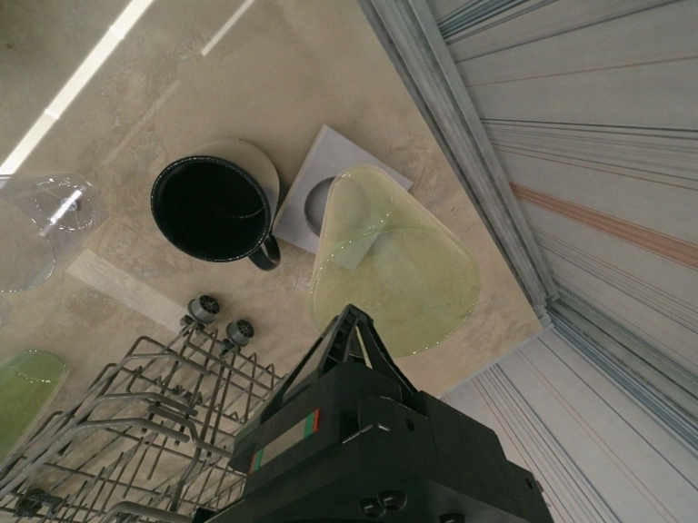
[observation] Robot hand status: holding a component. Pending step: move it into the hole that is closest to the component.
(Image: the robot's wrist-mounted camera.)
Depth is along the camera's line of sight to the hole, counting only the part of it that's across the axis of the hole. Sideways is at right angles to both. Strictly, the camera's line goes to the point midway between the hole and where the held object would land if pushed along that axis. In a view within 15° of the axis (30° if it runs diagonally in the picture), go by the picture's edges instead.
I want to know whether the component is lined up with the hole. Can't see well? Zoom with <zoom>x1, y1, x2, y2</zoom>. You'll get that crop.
<zoom>260, 80, 540, 360</zoom>
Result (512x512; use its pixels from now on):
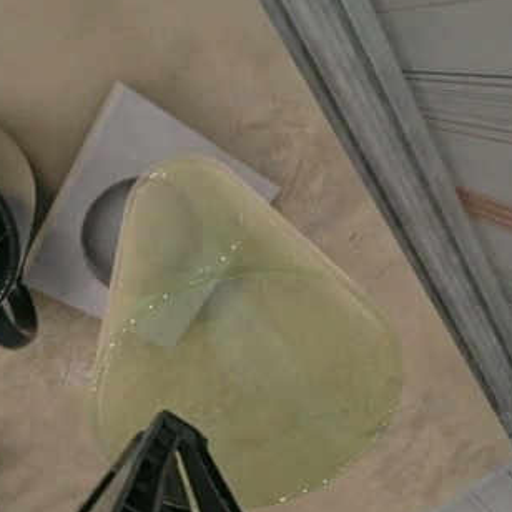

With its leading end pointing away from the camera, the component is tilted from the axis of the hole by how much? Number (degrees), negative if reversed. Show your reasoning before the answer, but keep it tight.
If it were straight, the component would be seen about 20° from end-on
It's seen about 21° from end-on
Its tail end leans 21 - 20 = 1° away from the camera, so its leading end points toward the camera
=> -1

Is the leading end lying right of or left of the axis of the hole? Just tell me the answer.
Right

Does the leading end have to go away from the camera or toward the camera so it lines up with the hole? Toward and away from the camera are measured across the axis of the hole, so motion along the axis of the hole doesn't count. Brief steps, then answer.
Leading end at (186, 217), hole at (143, 240)
Gap along the axis ≈ 22.1 mm
Pushed straight in, it lands at (178, 205)
Its miss has a component of 11.4 px toward the camera
Scale that way ≈ 1.8 px/mm
Offset = 11.4 / 1.8 = 6.3 mm
=> Away

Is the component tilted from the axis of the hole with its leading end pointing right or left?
Right

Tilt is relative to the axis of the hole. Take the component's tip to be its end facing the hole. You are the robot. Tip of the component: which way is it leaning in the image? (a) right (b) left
a
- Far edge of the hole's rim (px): (172, 287)
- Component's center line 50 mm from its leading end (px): (200, 260)
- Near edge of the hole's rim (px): (110, 186)
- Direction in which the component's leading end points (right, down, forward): [-0.07, -0.54, 0.84]
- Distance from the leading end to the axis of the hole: 25.8 mm
